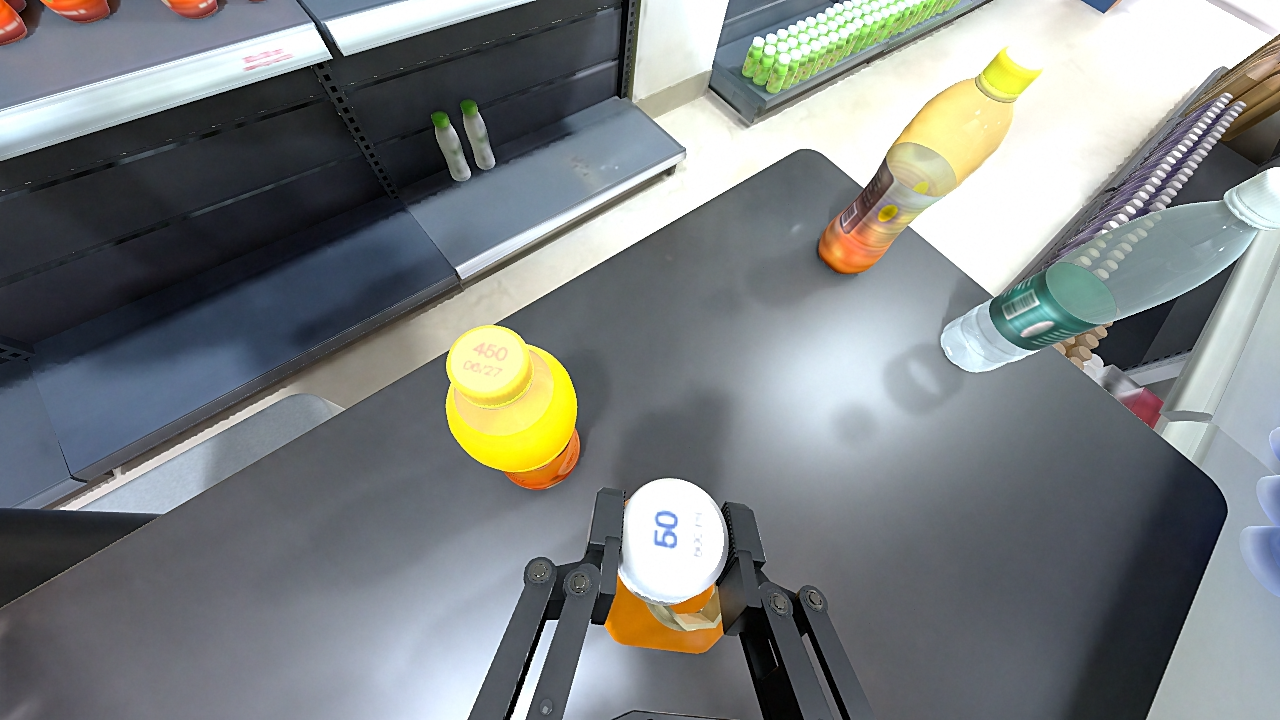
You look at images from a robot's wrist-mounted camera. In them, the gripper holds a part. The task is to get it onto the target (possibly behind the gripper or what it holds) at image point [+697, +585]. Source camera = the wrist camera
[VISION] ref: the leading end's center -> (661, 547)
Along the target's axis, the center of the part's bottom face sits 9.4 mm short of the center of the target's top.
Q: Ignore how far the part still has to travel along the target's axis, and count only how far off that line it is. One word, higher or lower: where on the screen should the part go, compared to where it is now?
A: lower
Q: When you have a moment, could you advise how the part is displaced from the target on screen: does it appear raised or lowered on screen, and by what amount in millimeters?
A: Raised, 12.0 mm
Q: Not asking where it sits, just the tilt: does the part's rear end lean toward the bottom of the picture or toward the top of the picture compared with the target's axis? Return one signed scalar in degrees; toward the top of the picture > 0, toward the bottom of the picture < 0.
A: +13.5
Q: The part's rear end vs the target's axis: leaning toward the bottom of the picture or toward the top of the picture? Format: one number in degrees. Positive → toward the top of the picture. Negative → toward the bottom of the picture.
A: +13.5
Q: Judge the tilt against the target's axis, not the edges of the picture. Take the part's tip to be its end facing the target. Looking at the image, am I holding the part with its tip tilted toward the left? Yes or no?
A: Yes
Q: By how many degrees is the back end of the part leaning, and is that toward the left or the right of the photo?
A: 2.7°, toward the right.
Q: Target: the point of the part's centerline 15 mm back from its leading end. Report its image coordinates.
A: (672, 535)
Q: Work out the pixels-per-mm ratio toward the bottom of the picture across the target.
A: 3.4
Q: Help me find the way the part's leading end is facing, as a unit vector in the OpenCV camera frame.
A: [-0.16, 0.59, 0.79]
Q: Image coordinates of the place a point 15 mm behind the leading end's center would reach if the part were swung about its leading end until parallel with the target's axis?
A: (670, 549)
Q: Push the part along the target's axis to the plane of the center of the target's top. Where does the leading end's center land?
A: (657, 546)
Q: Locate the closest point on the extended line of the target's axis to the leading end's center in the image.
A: (704, 589)
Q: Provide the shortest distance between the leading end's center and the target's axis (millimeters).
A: 18.0 mm
